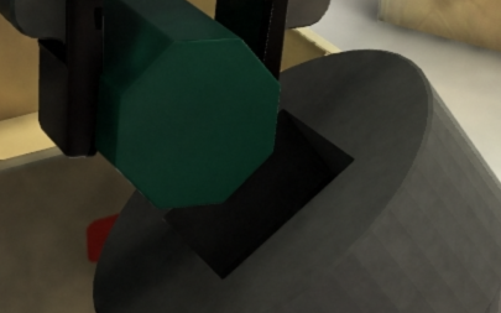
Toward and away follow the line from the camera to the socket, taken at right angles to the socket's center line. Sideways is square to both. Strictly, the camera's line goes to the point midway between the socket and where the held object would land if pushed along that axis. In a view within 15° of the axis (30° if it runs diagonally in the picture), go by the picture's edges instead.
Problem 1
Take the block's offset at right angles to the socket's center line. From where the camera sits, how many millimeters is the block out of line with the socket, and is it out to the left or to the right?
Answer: 1 mm, to the left
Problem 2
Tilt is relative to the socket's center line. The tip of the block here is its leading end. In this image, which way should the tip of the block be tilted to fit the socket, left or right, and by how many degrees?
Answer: Left, 3 degrees
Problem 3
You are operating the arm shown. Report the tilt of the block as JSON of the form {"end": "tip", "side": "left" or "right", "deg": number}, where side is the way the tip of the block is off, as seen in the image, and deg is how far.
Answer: {"end": "tip", "side": "right", "deg": 3}
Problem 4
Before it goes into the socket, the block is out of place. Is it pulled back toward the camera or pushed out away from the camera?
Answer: Pushed out
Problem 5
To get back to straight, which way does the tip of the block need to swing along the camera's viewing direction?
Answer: Toward the camera
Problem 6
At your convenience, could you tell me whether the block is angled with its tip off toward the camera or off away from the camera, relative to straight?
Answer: Away
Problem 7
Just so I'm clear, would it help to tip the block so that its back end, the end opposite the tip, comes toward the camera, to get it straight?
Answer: No
